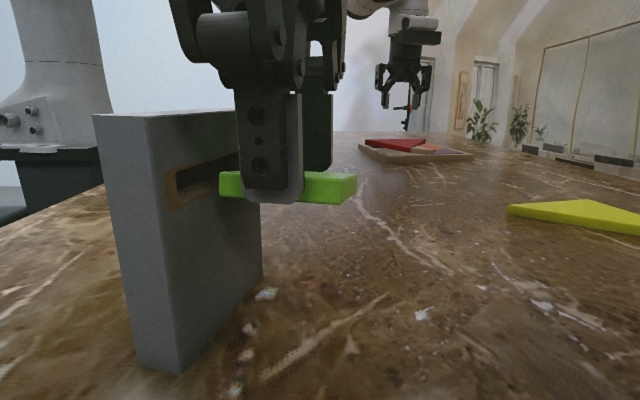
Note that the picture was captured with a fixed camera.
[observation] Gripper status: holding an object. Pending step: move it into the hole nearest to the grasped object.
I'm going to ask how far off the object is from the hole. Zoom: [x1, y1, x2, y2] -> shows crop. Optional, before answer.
[140, 60, 440, 360]
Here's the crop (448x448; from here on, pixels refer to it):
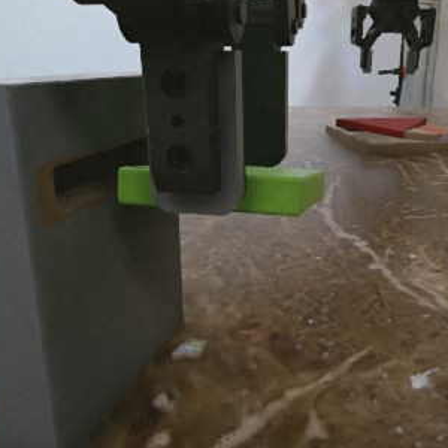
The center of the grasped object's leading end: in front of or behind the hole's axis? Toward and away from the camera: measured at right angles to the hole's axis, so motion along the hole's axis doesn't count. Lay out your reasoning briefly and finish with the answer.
Leading end at (157, 180), hole at (112, 169)
Gap along the axis ≈ 7.4 mm
Pushed straight in, it lands at (135, 178)
Its miss has a component of 23.6 px away from the viewer
Scale that way ≈ 1.72 px/mm
Offset = 23.6 / 1.72 = 13.7 mm
So: Behind
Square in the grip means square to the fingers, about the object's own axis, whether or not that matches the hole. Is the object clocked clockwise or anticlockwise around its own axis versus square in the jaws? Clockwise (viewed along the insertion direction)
Clockwise
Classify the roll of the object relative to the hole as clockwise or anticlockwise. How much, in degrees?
Clockwise, 10°
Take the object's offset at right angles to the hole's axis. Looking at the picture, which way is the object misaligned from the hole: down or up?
Down
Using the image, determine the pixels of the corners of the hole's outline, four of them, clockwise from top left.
(52, 167), (152, 134), (154, 170), (58, 216)
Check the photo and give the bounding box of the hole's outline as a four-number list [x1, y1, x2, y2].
[52, 134, 154, 216]
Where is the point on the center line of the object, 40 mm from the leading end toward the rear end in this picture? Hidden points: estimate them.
(285, 188)
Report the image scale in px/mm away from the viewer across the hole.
1.9
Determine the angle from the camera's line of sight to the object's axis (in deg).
65°
